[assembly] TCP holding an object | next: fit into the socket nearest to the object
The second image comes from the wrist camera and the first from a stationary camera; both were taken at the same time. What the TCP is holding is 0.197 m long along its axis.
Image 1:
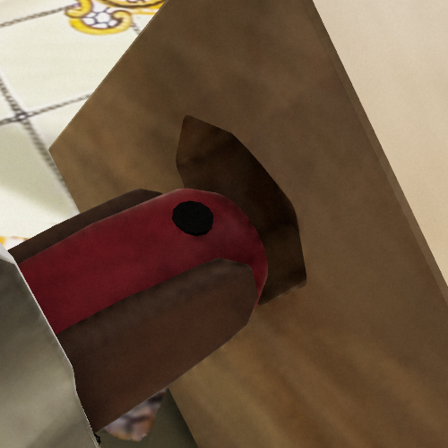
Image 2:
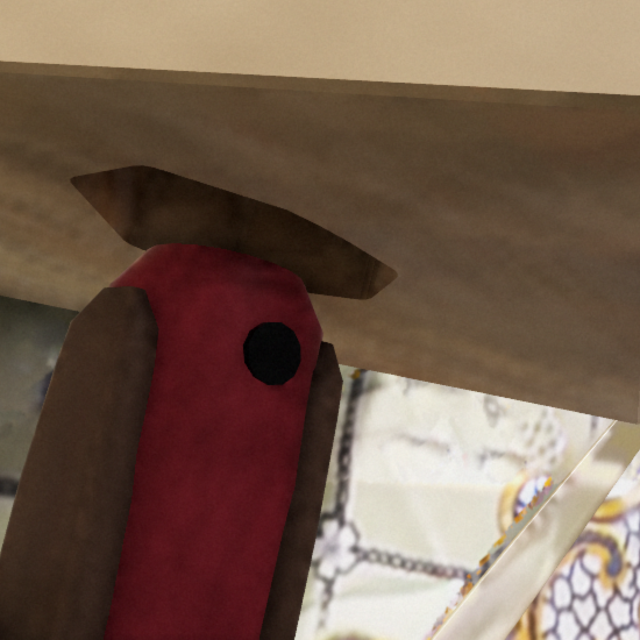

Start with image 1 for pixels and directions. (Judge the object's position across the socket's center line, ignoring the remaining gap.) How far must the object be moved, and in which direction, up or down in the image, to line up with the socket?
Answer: 3.9 mm up
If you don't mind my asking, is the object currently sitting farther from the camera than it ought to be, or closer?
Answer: farther
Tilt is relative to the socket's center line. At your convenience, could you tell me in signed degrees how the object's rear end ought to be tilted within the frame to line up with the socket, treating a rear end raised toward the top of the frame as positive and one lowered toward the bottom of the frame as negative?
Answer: +2°
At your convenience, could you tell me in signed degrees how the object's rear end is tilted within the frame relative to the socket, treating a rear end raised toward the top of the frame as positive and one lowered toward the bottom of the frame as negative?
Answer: -2°
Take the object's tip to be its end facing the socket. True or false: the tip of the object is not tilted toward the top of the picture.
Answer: False
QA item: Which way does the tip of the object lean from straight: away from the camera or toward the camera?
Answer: The tip leans 3° away from the camera.
